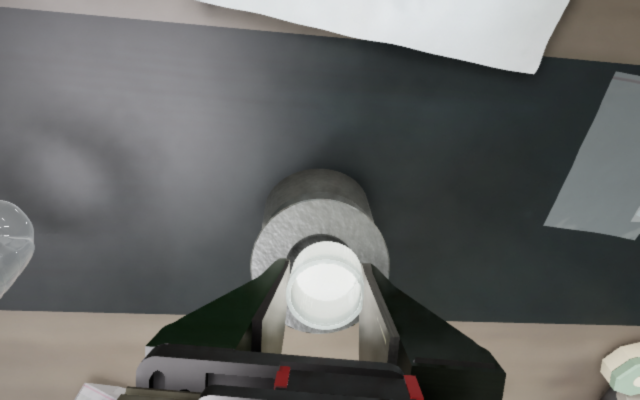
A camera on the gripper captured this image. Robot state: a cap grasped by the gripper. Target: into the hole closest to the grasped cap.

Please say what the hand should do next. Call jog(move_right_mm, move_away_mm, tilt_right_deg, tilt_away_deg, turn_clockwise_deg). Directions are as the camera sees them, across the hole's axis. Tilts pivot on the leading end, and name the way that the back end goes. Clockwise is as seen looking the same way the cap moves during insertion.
jog(-3.0, -0.6, 3, -8, 0)

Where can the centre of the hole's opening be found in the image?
(320, 268)

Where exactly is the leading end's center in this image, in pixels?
(326, 271)

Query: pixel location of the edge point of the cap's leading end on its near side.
(324, 239)

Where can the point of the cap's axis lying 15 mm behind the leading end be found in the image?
(326, 287)

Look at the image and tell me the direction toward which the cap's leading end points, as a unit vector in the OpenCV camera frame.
[0.03, -0.27, 0.96]

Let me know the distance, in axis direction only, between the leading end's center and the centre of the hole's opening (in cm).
0.3 cm
